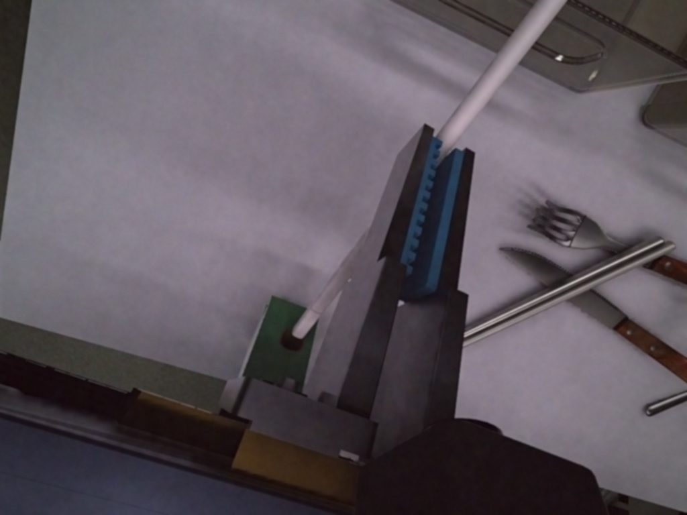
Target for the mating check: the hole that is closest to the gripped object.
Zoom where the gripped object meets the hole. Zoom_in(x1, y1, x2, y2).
zoom_in(240, 290, 340, 390)
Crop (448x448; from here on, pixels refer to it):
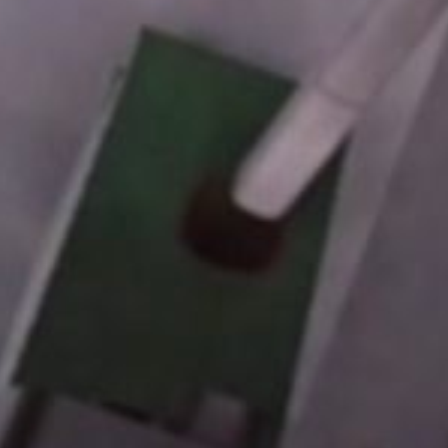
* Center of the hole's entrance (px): (234, 225)
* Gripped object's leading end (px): (259, 192)
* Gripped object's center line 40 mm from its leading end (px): (400, 9)
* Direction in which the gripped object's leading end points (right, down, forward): [-0.45, 0.62, 0.65]
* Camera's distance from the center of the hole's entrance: 20.2 cm
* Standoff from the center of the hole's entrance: 2 mm
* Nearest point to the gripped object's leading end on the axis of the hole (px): (237, 218)
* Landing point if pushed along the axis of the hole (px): (255, 199)

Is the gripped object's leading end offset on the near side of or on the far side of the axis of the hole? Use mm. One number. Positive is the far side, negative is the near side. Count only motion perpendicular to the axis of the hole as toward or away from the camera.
+5

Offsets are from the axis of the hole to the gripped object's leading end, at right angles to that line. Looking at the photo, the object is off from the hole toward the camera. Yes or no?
No
